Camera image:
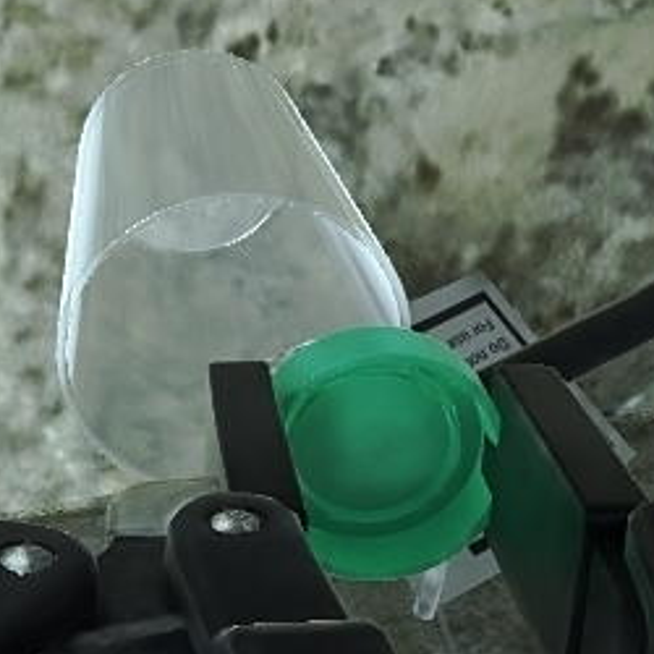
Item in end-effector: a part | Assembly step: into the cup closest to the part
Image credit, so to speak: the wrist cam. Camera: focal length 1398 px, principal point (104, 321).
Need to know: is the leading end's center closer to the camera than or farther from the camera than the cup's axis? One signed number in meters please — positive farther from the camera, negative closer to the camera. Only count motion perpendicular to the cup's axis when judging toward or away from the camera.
-0.0052
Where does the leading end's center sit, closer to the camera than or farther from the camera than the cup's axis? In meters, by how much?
closer, 0.0052 m
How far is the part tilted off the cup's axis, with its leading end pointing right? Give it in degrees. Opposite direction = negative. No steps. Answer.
0.3
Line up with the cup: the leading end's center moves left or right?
left
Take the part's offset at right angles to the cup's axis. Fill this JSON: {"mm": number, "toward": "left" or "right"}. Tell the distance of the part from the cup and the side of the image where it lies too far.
{"mm": 14.4, "toward": "right"}
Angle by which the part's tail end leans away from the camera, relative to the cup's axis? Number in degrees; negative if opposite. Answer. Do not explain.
-8.2
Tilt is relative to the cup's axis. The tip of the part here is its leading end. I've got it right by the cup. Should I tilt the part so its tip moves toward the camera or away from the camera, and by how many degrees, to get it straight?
Tip toward the camera, 8.2°
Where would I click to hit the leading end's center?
(368, 436)
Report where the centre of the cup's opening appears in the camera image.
(234, 353)
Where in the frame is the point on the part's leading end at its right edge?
(489, 404)
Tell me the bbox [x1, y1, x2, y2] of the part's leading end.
[247, 323, 491, 541]
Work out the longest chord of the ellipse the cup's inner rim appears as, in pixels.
337 px
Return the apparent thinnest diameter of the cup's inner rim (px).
285 px
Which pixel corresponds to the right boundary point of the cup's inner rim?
(399, 308)
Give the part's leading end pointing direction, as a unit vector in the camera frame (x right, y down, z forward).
[0.02, -0.37, 0.93]
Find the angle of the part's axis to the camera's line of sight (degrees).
27.9°
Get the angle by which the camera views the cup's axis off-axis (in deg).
31.5°
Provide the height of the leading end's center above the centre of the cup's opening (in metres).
0.0356 m
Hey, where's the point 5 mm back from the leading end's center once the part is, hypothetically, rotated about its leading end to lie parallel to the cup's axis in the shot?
(376, 459)
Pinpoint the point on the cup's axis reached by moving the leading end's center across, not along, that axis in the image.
(265, 498)
